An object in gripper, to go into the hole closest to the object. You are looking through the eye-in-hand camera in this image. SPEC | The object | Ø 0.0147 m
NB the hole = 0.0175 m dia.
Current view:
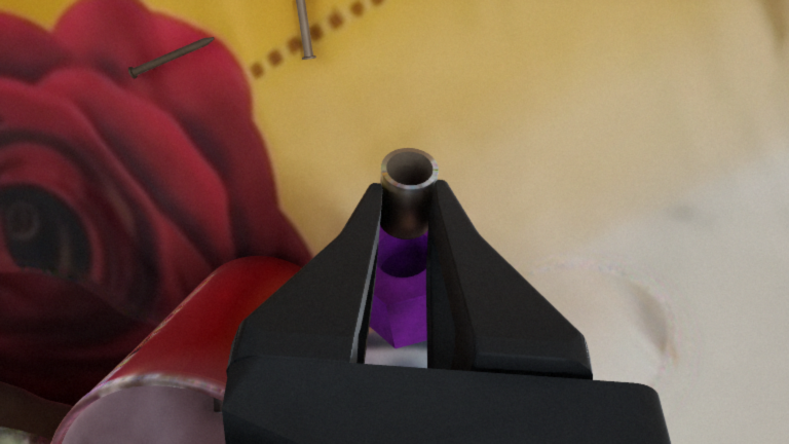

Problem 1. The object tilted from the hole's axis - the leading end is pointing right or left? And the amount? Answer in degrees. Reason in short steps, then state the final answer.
Leading end at (405, 218)
10 mm back along its center line: (407, 194)
If it were straight, that would be at (401, 195)
The difference has a component of 5.7 px right
At about 3.76 px/mm, that's 5.7 / 3.76 = 1.5 mm
Its back end leans asin(1.5 / 10) = 9° that way, so its leading end points left
Final answer: 9° left

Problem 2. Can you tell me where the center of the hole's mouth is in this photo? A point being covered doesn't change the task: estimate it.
(404, 252)

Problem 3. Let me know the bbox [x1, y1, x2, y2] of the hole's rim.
[374, 229, 433, 277]

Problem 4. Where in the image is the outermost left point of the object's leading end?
(378, 220)

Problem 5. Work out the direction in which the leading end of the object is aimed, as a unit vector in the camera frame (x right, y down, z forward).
[-0.05, 0.64, 0.77]

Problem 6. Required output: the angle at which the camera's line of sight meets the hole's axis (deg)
37

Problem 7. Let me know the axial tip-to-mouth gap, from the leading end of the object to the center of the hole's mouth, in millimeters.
16.5

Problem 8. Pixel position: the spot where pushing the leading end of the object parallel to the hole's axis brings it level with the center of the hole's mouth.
(410, 253)
